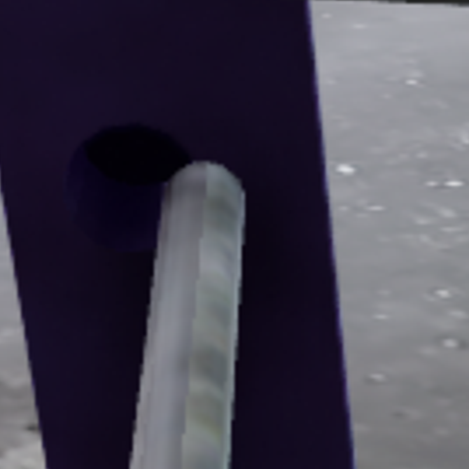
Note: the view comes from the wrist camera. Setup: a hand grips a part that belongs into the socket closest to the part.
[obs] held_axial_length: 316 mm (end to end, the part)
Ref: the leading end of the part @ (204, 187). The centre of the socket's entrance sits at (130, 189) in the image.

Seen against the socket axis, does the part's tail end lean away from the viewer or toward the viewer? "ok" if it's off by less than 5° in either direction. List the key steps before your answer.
Leading end at (204, 187)
30 mm back along its center line: (193, 371)
If it were straight, that would be at (195, 306)
The difference has a component of 67.7 px away from the viewer
At about 11.52 px/mm, that's 67.7 / 11.52 = 5.9 mm
Its tail end leans asin(5.9 / 30) = 11° that way, so its leading end points toward the viewer
Answer: Away
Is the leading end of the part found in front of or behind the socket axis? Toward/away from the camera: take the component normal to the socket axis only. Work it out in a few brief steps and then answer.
Leading end at (204, 187), socket at (130, 189)
Gap along the axis ≈ 0.4 mm
Pushed straight in, it lands at (204, 186)
Its miss has a component of 11.3 px toward the viewer
Scale that way ≈ 10.38 px/mm
Offset = 11.3 / 10.38 = 1.1 mm
Answer: In front
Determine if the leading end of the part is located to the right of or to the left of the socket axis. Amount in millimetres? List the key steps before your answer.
Leading end at (204, 187), socket at (130, 189)
Gap along the axis ≈ 0.4 mm
Pushed straight in, it lands at (204, 186)
Its miss has a component of 73.2 px to the right
Scale that way ≈ 10.86 px/mm
Offset = 73.2 / 10.86 = 6.7 mm
Answer: Right, 6.7 mm
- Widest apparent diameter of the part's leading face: 75 px
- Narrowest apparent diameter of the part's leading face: 64 px
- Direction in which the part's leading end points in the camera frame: [0.11, -0.61, 0.79]
